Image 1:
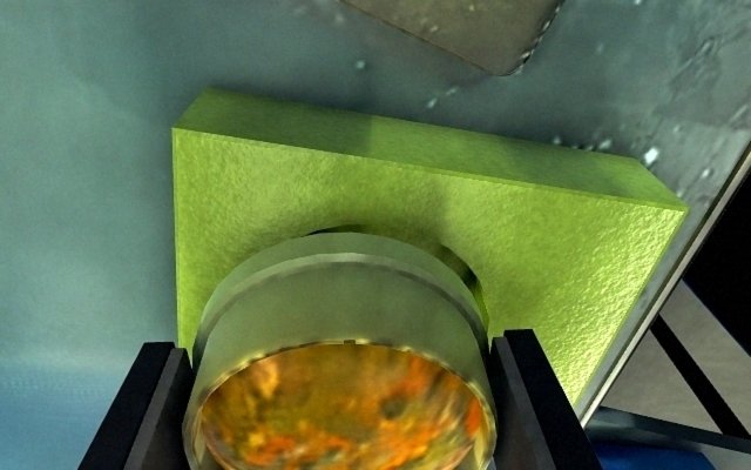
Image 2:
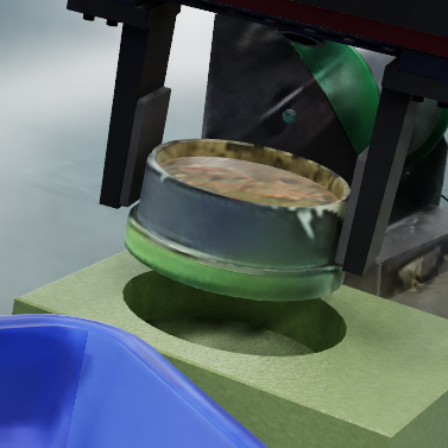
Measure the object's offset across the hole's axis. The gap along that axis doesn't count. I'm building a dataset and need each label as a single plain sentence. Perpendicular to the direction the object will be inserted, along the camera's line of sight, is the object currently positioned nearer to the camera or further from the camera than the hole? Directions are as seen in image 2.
It is positioned further from the camera.
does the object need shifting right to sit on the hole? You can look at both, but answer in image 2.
yes
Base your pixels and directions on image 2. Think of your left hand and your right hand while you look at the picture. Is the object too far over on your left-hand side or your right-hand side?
It's too far over on the left-hand side.
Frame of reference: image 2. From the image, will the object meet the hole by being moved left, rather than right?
No
